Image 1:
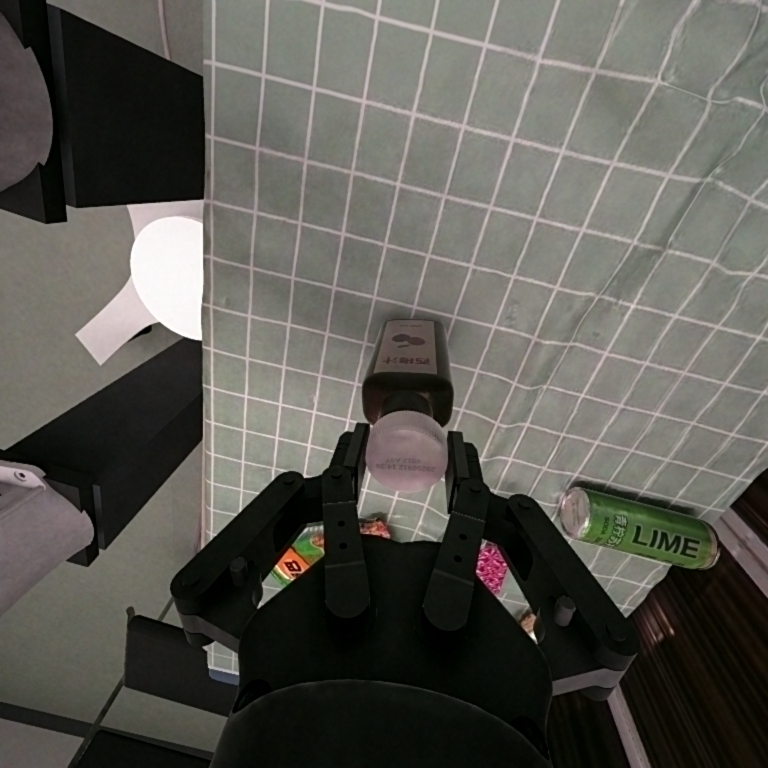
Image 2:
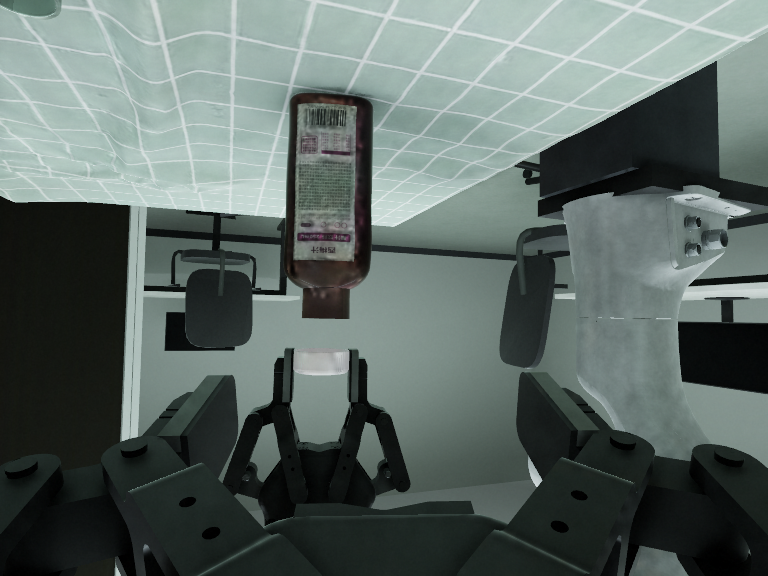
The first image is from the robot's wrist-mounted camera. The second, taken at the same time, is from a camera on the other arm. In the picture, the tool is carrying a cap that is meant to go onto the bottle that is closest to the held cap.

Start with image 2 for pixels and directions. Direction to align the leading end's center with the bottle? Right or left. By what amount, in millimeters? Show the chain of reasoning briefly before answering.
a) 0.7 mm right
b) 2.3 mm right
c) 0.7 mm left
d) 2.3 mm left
Leading end at (321, 349), bottle at (325, 318)
Gap along the axis ≈ 23.4 mm
Pushed straight on, it lands at (322, 318)
Its miss has a component of 3.2 px left
Scale that way ≈ 1.37 px/mm
Offset = 3.2 / 1.37 = 2.3 mm
=> b
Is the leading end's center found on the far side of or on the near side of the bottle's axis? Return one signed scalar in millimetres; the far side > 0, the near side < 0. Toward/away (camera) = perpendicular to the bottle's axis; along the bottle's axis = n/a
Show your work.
Image 2: leading end at (321, 349), bottle at (325, 318)
Image 1: leading end at (407, 443), bottle at (404, 433)
Let g be the gap along the axis, d the offset away from image 2's camera, and s the offset to the right in image 2
s ≈ -2.3 mm
In image 2 it looks 23.3 mm out along the axis: 1.0 g - 0.01 d = 23.3
In image 1 it looks 5.4 mm out along the axis: 0.58 g - 0.82 d + 0.02 s = 5.4
Solving: g = 23.4 mm, d = 9.9 mm
=> 9.9
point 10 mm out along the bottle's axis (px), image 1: (403, 443)
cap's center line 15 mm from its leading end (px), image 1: (405, 462)
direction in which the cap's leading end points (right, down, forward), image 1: [0.10, -0.46, 0.88]
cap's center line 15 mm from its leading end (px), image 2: (321, 370)
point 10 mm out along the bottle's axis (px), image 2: (325, 332)
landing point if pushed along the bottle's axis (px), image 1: (409, 419)
